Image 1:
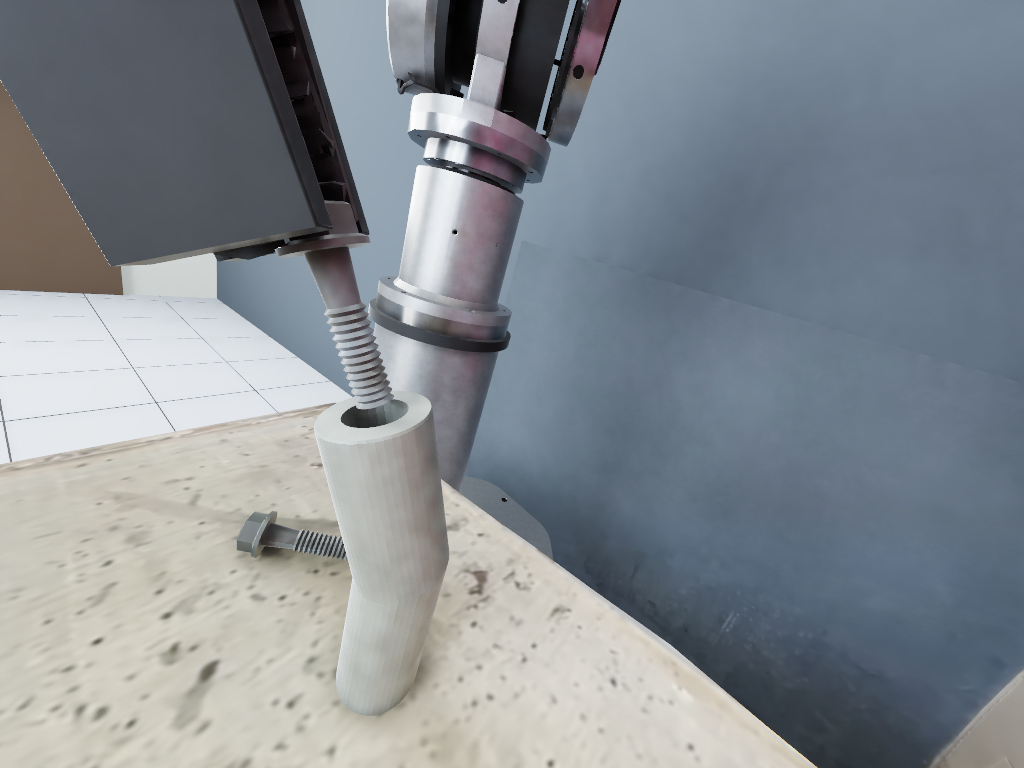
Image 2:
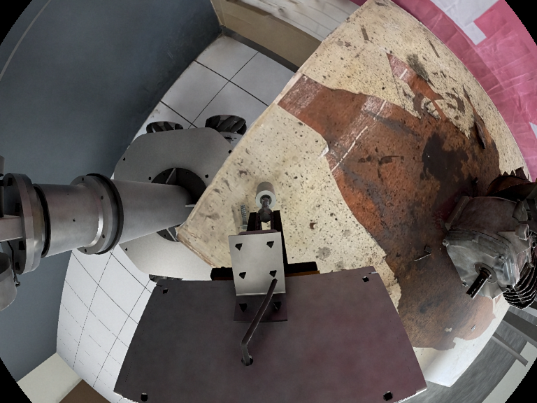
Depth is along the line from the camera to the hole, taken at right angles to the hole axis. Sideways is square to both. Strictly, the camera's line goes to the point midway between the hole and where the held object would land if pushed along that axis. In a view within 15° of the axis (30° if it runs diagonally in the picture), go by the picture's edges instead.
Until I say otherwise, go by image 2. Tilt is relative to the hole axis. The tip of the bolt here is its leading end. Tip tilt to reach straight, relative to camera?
8° away from the camera.
